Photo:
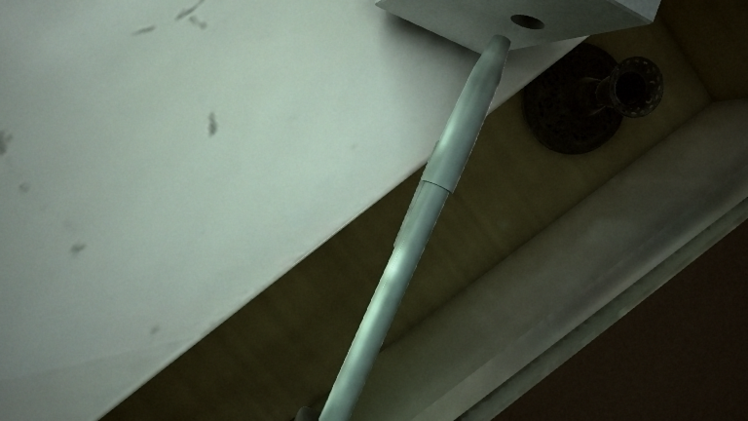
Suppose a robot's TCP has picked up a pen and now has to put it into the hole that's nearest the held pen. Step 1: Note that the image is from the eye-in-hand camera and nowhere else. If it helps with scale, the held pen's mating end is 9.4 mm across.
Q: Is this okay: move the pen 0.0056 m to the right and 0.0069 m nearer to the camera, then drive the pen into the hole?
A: No. Swing the pen's back end 4.5 degrees to the right and 8.9 degrees further from the camera, pivoting on its leading end. Then make that move, and guide it straight in.
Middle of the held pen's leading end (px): (501, 39)
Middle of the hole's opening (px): (527, 22)
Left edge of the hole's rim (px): (510, 17)
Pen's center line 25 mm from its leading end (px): (470, 112)
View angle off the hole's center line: 71.2 degrees
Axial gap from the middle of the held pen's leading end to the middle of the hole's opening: 0.0050 m
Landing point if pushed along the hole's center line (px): (507, 24)
